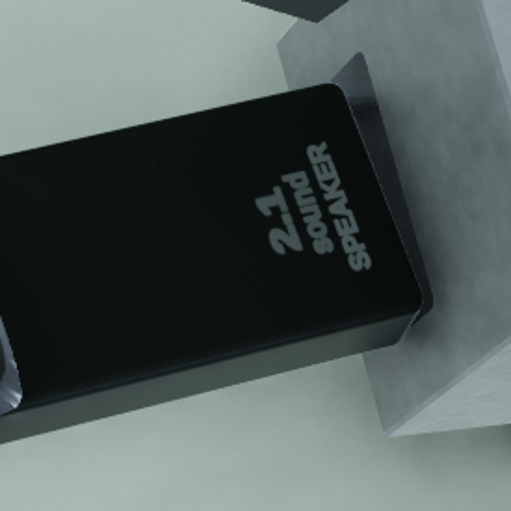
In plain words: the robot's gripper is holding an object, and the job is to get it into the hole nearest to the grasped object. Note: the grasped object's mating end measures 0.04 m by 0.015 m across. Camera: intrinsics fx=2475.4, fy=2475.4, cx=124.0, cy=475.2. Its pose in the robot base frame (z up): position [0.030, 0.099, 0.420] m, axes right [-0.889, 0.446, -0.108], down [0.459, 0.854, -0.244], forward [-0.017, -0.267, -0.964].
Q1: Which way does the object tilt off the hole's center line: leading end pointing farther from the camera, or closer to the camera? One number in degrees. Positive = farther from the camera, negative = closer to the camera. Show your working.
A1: If it were straight, the object would be seen about 59° from end-on
It's seen about 69° from end-on
Its rear end leans 69 - 59 = 10° farther from the camera, so its leading end points closer to the camera
Final answer: -10
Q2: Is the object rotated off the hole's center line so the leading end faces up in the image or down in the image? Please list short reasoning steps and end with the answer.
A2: Leading end at (373, 210)
50 mm back along its center line: (67, 283)
If it were straight, that would be at (79, 229)
The difference has a component of 53.8 px down in the image
At about 6.79 px/mm, that's 53.8 / 6.79 = 7.9 mm
Its rear end leans asin(7.9 / 50) = 9° that way, so its leading end points up in the image
Final answer: Up
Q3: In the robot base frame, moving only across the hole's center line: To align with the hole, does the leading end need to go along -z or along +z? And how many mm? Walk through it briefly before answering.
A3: Move down in the image ≈ -1.5 mm, along [0.40, 0.85, -0.35]
Move farther from the camera ≈ 5.7 mm, along [0.34, -0.49, -0.81]
z: -1.5 × -0.35 + 5.7 × -0.81 = -4.1 mm
Final answer: 4.1 mm -z
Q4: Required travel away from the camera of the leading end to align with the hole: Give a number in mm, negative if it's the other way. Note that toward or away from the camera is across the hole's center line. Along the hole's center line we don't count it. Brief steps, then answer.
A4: Leading end at (373, 210), hole at (370, 201)
Gap along the axis ≈ 2.9 mm
Pushed straight in, it lands at (389, 209)
Its miss has a component of 19.3 px closer to the camera
Scale that way ≈ 3.36 px/mm
Offset = 19.3 / 3.36 = 5.7 mm
Final answer: 5.7
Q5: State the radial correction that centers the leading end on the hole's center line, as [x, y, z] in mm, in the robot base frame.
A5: [1.3, -4.1, -4.1]
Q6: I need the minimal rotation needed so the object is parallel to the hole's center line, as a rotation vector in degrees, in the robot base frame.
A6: [-1, -13, -4]
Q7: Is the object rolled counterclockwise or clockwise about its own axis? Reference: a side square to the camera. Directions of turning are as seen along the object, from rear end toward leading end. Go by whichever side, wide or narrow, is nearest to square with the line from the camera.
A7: Counterclockwise
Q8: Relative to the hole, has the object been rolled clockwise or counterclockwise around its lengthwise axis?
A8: Counterclockwise
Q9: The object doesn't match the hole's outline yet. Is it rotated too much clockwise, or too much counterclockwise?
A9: It's rotated too much counterclockwise.
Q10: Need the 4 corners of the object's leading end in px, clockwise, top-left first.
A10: (342, 76), (430, 304), (405, 344), (320, 123)
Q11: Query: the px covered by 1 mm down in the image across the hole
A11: 6.4
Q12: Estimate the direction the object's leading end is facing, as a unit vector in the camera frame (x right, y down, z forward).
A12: [0.94, -0.24, 0.24]
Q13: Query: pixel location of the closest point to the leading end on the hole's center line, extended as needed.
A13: (354, 202)
